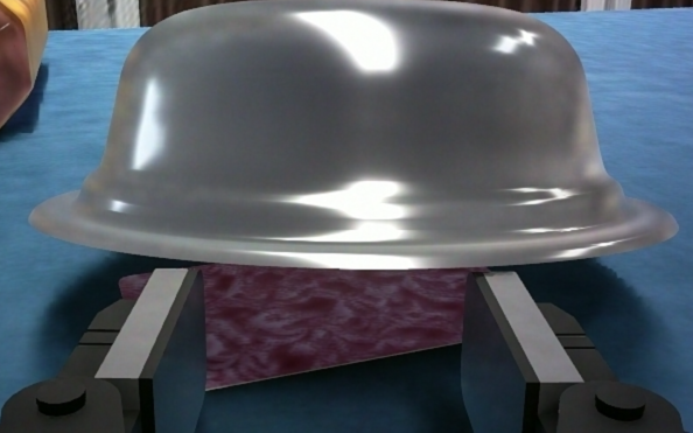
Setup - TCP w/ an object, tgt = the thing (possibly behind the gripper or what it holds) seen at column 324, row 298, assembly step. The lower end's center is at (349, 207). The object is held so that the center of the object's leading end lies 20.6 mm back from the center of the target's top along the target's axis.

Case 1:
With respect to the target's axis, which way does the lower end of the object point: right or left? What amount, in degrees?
0.6° left
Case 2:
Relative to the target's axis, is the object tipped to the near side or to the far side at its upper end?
far side
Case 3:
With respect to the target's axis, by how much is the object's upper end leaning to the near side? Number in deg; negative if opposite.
-12.4
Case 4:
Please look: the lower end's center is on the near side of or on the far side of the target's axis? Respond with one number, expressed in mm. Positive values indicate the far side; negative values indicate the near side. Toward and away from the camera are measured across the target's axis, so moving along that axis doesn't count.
4.1
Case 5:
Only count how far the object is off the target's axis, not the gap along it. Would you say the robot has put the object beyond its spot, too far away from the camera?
Yes
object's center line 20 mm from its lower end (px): (350, 118)
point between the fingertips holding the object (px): (334, 341)
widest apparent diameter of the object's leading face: 650 px
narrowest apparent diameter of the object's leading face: 89 px
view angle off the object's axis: 82.6°
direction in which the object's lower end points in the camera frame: [-0.01, 0.99, 0.12]
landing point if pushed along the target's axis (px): (349, 291)
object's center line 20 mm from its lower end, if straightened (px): (350, 120)
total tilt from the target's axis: 12.5°
